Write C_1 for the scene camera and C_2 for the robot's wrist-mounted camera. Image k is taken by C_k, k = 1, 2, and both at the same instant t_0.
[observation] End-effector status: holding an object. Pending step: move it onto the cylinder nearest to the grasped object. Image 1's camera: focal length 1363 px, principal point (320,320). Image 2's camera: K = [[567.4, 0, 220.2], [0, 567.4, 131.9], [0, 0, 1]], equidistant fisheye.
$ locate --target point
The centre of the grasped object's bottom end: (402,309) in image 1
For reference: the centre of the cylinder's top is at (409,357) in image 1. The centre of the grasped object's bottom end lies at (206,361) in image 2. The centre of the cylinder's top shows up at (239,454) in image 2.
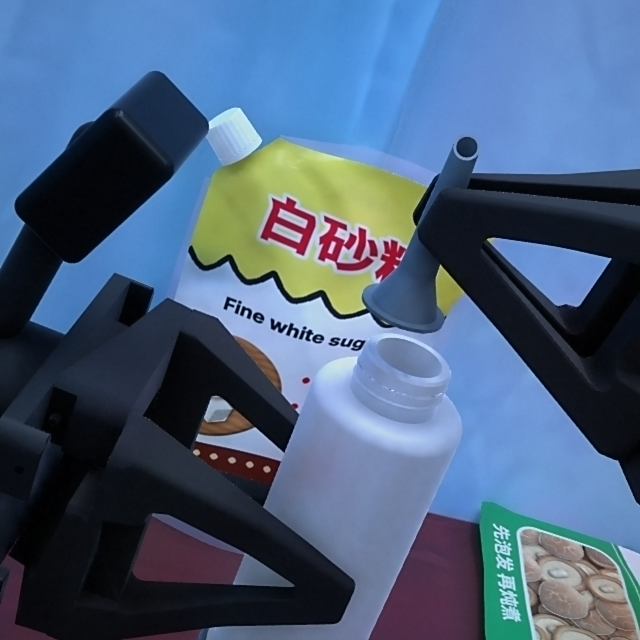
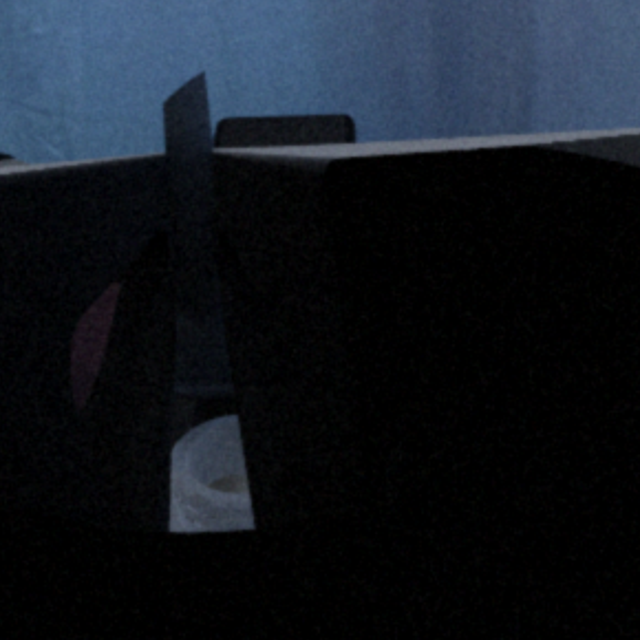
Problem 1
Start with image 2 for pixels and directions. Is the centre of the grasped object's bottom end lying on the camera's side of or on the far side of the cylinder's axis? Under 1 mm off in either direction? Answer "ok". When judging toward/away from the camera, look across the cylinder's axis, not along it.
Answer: far side
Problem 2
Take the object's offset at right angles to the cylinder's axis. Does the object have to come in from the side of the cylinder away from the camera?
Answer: Yes
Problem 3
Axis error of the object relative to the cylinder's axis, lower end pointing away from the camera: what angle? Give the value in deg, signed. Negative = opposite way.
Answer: -1
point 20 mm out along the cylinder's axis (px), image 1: (436,295)
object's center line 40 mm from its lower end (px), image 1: (456,173)
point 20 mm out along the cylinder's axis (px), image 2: (232,365)
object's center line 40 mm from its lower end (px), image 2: (187,135)
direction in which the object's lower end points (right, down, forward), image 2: [0.06, 0.98, 0.18]
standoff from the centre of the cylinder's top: 15.5 mm
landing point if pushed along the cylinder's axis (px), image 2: (213,426)
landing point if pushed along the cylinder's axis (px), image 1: (381,357)
